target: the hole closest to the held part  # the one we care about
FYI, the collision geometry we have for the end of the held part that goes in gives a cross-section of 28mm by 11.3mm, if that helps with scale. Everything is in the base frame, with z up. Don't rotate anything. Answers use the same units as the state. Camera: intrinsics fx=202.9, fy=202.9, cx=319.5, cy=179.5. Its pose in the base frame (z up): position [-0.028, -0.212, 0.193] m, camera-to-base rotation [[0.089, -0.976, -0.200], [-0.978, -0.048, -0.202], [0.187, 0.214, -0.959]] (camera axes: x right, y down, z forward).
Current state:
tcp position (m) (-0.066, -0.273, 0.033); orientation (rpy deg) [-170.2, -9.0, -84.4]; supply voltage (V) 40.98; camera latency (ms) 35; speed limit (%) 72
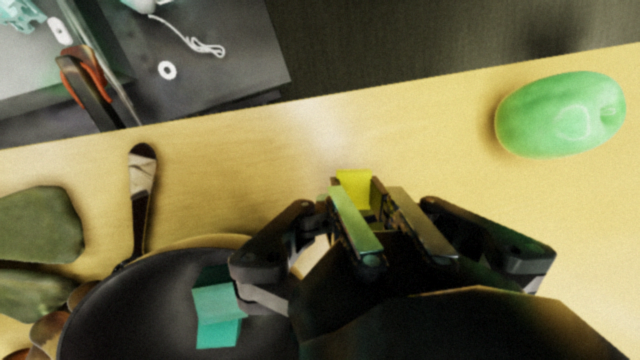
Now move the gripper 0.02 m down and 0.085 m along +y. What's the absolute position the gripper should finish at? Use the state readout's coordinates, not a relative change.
(-0.066, -0.188, 0.013)

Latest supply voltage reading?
40.98 V
